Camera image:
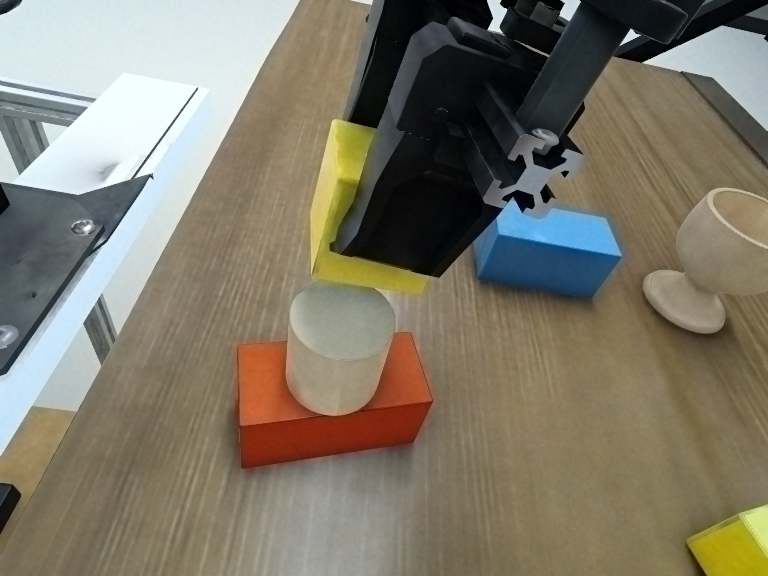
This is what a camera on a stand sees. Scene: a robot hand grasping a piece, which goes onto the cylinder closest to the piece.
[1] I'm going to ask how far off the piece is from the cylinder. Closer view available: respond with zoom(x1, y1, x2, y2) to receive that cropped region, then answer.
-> zoom(250, 180, 470, 400)
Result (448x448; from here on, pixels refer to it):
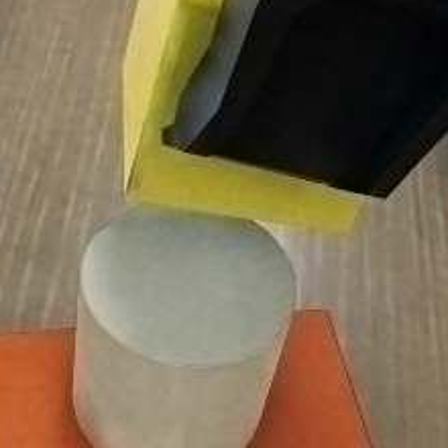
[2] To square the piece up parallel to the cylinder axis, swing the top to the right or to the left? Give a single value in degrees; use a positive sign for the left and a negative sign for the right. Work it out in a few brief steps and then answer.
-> Bottom at (230, 146)
10 mm back along its center line: (250, 86)
If it were straight, that would be at (241, 89)
The difference has a component of 8.5 px to the right
At about 7.84 px/mm, that's 8.5 / 7.84 = 1.1 mm
Its top leans asin(1.1 / 10) = 6° that way, so its bottom points to the left
Final answer: 6
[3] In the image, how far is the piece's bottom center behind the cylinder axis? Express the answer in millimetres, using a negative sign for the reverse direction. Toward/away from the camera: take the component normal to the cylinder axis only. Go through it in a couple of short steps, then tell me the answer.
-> Bottom at (230, 146), cylinder at (190, 275)
Gap along the axis ≈ 14.3 mm
Pushed straight on, it lands at (215, 218)
Its miss has a component of 60.8 px away from the viewer
Scale that way ≈ 5.3 px/mm
Offset = 60.8 / 5.3 = 11.5 mm
Final answer: 11.5
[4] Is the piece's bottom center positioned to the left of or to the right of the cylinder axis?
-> Right
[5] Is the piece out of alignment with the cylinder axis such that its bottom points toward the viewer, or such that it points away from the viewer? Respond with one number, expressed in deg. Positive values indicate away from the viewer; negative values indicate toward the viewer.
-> -6
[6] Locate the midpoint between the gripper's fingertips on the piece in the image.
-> (248, 83)
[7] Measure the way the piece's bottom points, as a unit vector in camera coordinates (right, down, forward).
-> [-0.29, 0.72, 0.63]
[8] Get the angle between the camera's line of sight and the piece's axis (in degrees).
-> 54°
